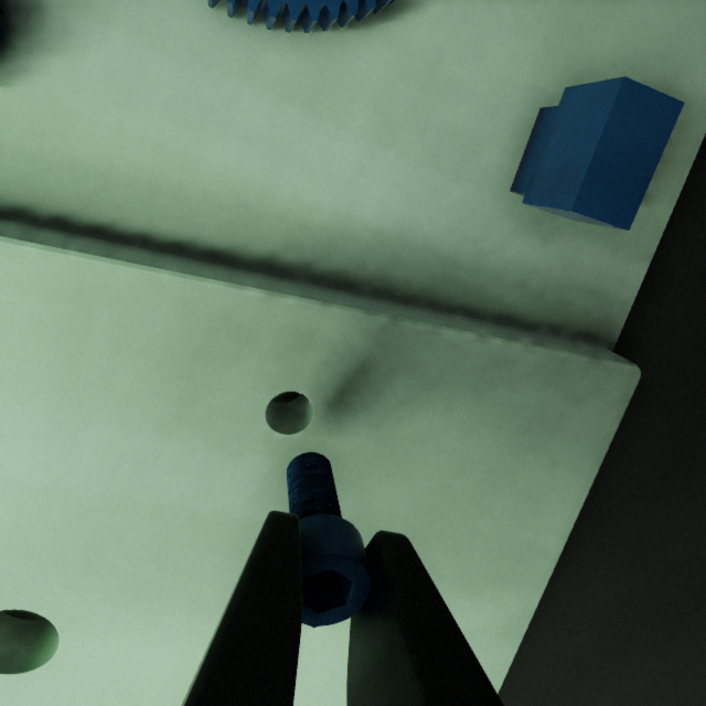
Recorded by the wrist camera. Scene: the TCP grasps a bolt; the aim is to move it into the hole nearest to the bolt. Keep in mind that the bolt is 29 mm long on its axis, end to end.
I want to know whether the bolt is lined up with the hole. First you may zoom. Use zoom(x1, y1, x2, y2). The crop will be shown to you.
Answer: zoom(100, 270, 430, 600)
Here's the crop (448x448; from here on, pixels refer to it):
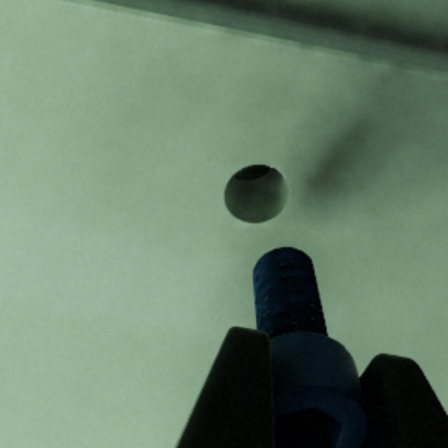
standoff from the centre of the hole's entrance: 9.8 mm

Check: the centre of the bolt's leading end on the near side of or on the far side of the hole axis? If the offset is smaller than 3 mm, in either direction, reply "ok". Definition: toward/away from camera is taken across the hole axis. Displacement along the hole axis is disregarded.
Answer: far side

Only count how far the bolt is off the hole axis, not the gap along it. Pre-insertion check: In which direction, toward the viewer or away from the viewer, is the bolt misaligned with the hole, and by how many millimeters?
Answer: Away from the viewer, 6.8 mm
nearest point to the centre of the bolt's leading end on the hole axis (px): (265, 228)
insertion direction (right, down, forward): [-0.21, -0.35, 0.91]
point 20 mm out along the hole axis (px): (275, 272)
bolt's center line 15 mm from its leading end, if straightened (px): (301, 342)
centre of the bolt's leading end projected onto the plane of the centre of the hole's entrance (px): (273, 233)
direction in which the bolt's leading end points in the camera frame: [-0.15, -0.37, 0.92]

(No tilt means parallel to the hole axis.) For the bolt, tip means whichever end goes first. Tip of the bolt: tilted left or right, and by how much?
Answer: Right by 4°

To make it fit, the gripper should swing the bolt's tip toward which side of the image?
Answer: Left
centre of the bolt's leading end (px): (283, 270)
